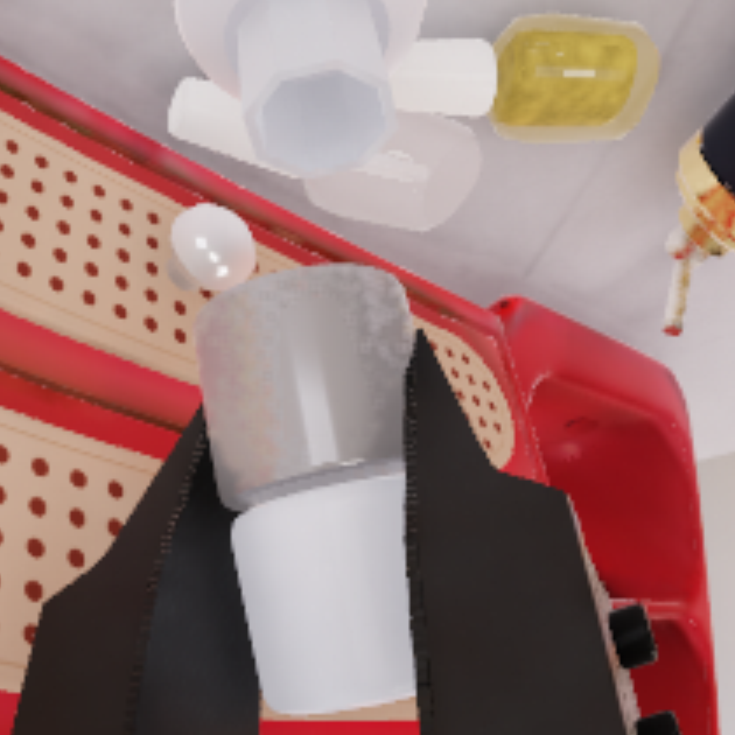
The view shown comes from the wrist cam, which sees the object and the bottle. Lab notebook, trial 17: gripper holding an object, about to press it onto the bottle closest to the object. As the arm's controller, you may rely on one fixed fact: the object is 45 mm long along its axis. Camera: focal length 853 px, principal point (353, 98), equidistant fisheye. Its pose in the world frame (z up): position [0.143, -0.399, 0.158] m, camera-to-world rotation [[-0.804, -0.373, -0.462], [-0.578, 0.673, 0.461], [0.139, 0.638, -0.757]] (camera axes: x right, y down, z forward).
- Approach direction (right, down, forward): [-0.14, -0.64, 0.76]

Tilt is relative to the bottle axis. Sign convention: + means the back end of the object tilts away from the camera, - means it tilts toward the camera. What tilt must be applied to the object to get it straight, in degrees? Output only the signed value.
-14.6

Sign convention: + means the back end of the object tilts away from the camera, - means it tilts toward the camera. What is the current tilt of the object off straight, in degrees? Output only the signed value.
+14.6

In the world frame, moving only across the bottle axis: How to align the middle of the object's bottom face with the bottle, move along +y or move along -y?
-y
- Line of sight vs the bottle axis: 42.0°

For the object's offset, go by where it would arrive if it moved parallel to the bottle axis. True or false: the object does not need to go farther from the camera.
True

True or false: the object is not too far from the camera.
False

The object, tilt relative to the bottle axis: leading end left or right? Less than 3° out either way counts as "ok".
Left

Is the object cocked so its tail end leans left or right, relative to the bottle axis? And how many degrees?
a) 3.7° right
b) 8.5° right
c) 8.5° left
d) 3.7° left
a
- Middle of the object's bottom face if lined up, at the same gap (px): (343, 252)
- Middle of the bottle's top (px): (321, 122)

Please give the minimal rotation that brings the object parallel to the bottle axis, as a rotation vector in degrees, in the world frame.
[9, 12, 0]

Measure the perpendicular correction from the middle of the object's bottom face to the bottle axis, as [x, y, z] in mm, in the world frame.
[1.0, -10.8, 0.0]
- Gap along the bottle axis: 21 mm
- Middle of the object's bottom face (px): (297, 307)

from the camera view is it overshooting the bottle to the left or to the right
to the left

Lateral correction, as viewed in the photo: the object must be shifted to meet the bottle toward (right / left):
Right
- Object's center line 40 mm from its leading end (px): (373, 649)
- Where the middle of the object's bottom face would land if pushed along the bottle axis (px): (282, 178)
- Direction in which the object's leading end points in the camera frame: [-0.21, -0.80, 0.56]
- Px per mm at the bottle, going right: 7.9

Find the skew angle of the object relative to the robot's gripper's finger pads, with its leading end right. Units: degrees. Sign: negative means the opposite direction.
0.2

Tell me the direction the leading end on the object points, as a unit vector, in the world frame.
[0.21, -0.16, -0.97]
